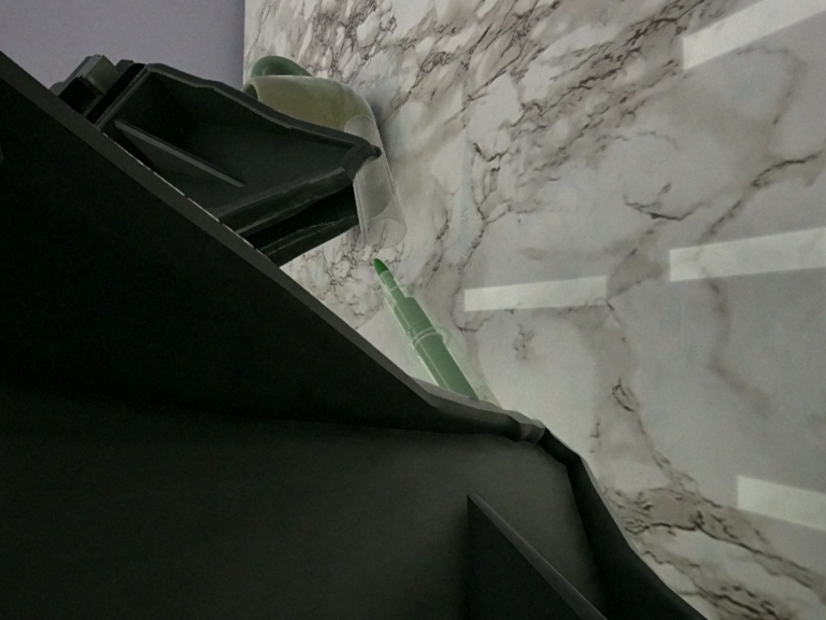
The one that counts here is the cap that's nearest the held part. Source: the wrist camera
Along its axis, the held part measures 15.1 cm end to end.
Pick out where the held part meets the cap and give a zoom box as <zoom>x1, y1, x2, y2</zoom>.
<zoom>260, 200, 430, 370</zoom>
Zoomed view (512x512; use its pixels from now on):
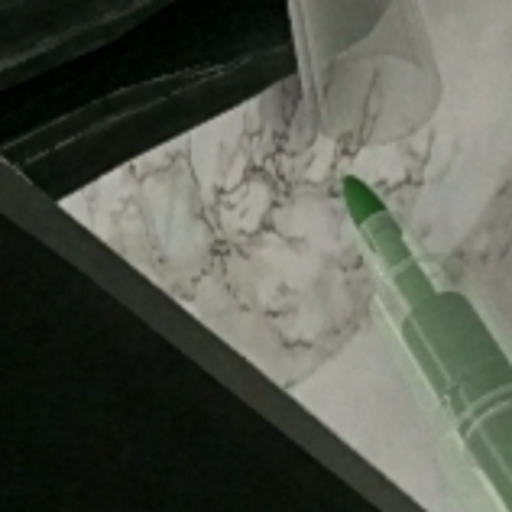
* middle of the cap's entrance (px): (374, 98)
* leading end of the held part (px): (346, 176)
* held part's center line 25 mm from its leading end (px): (494, 412)
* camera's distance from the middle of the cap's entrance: 13.6 cm
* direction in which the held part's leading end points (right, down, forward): [-0.42, -0.65, 0.63]
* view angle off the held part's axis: 45°
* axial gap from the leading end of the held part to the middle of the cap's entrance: 8 mm
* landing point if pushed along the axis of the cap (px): (329, 101)

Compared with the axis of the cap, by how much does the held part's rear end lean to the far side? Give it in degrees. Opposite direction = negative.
-4

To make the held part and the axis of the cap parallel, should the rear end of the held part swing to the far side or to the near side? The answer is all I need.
far side

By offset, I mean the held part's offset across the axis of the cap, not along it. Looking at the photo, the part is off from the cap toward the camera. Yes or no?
Yes

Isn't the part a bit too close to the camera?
Yes
